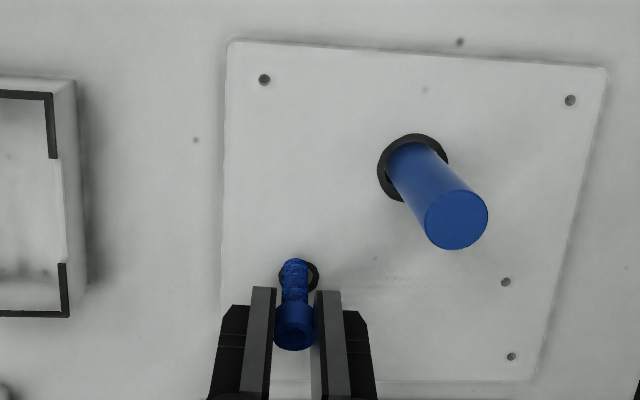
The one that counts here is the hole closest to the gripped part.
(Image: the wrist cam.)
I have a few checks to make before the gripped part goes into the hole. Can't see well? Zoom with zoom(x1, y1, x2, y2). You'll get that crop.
zoom(230, 240, 360, 370)
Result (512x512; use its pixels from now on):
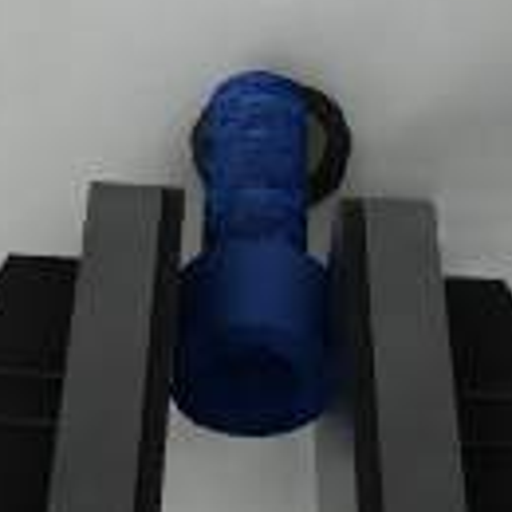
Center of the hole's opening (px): [272, 148]

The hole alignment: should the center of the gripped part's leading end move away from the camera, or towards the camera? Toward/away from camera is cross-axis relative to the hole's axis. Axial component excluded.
Away

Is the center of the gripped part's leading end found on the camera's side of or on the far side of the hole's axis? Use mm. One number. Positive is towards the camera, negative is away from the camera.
4.5

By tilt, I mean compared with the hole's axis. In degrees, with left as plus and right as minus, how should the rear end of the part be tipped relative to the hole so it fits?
-5°

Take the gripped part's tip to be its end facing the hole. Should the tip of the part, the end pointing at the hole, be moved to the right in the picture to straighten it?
No
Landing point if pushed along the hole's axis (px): [256, 99]
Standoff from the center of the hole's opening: 1.5 mm
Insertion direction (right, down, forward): [-0.09, -0.35, 0.93]
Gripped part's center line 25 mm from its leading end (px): [253, 351]
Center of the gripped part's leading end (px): [257, 108]

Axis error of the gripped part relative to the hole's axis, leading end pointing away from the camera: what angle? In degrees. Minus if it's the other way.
-15

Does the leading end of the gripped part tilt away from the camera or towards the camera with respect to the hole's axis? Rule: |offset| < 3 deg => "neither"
Towards
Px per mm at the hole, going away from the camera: 11.0
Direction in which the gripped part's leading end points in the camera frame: [-0.02, -0.59, 0.80]
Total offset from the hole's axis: 4.6 mm
